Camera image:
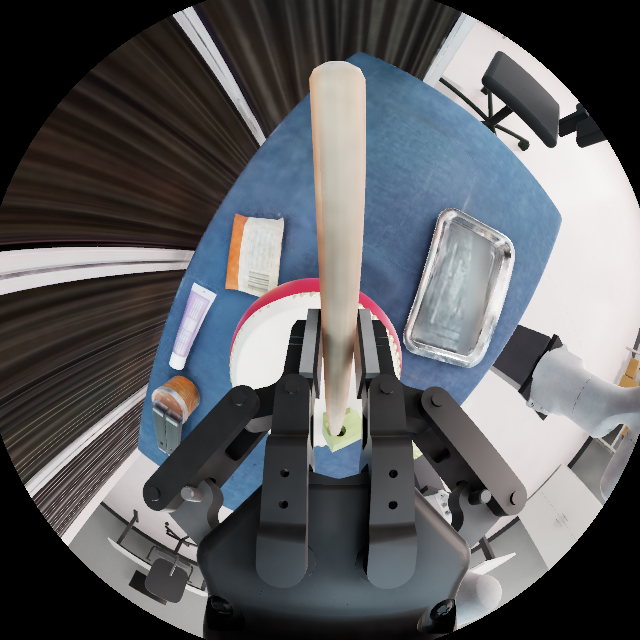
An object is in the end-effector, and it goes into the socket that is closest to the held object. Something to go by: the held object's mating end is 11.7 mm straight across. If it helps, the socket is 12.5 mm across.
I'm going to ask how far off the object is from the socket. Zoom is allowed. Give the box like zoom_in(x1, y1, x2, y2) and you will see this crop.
zoom_in(300, 380, 400, 480)
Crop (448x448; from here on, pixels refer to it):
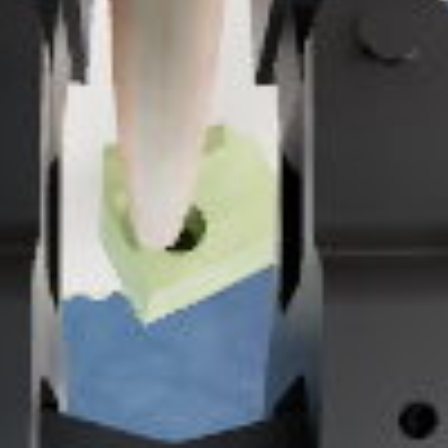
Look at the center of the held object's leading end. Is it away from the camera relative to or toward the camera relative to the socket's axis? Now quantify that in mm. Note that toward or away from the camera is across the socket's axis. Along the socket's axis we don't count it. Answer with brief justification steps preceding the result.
Leading end at (157, 230), socket at (176, 225)
Gap along the axis ≈ 3.1 mm
Pushed straight in, it lands at (155, 234)
Its miss has a component of 13.4 px toward the camera
Scale that way ≈ 4.44 px/mm
Offset = 13.4 / 4.44 = 3.0 mm
So: Toward, 3.0 mm
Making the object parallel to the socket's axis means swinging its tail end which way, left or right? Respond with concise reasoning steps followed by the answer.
Leading end at (157, 230)
50 mm back along its center line: (161, 129)
If it were straight, that would be at (178, 143)
The difference has a component of 19.6 px left
At about 6.07 px/mm, that's 19.6 / 6.07 = 3.2 mm
Its tail end leans asin(3.2 / 50) = 4° that way, so its leading end points right
So: Right
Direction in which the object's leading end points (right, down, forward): [0.04, 0.73, 0.68]
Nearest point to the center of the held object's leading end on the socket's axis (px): (178, 221)
